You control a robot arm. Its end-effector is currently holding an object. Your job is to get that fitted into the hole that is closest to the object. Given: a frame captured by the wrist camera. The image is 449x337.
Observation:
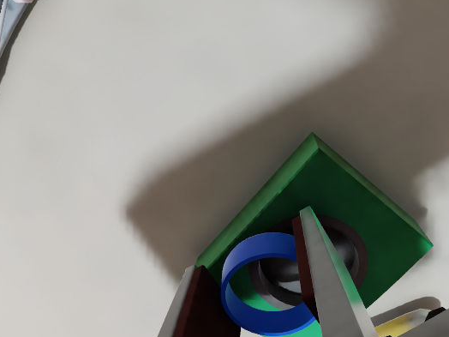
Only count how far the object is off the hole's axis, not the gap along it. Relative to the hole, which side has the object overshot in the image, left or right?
Left
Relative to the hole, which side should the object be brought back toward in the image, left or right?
Right
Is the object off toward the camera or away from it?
toward
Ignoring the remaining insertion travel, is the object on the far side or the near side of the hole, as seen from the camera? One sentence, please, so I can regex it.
It is on the near side.
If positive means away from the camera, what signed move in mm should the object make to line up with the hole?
+3.6 mm
